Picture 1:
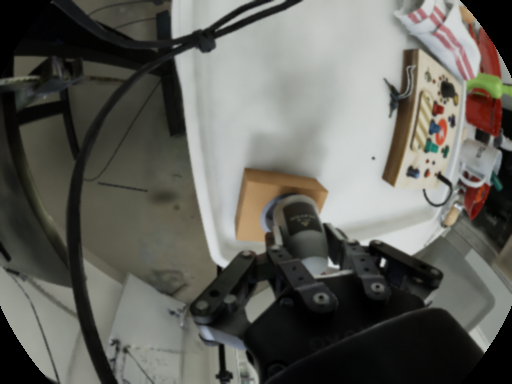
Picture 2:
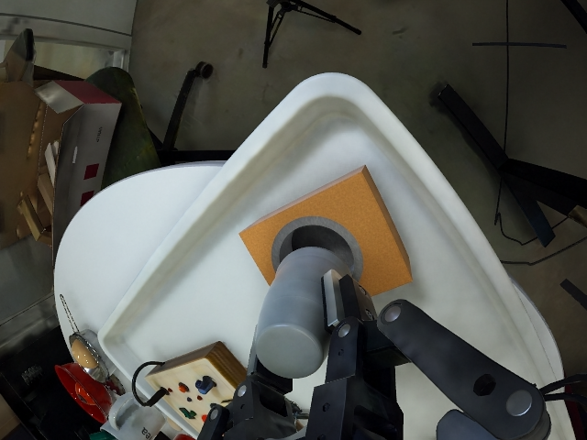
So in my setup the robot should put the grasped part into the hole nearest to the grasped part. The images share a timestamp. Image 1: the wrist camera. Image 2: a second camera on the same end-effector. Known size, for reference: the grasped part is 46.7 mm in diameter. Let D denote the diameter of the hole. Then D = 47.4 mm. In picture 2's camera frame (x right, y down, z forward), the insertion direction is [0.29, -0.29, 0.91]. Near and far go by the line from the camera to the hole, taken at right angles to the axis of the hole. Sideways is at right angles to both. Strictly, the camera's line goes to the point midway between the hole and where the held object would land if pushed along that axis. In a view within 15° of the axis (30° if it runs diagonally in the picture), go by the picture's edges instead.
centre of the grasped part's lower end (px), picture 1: (295, 214)
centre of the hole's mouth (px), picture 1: (286, 217)
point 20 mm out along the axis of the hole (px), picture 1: (292, 228)
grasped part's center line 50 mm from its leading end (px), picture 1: (305, 249)
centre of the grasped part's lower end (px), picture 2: (313, 283)
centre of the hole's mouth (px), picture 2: (315, 261)
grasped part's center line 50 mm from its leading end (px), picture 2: (297, 326)
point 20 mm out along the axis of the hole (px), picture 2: (307, 277)
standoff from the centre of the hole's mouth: 8.1 mm
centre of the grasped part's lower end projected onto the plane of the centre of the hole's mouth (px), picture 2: (316, 277)
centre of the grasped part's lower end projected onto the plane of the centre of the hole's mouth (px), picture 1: (293, 210)
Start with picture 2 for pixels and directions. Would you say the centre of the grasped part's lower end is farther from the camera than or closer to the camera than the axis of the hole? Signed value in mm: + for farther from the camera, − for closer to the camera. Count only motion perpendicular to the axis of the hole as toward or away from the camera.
9.3
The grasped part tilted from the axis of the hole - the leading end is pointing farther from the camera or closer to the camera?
farther
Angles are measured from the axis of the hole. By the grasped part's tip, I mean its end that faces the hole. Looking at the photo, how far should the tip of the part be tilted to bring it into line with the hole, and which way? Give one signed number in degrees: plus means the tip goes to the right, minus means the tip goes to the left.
2°
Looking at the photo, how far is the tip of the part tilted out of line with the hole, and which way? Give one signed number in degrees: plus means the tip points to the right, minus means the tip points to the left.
-2°
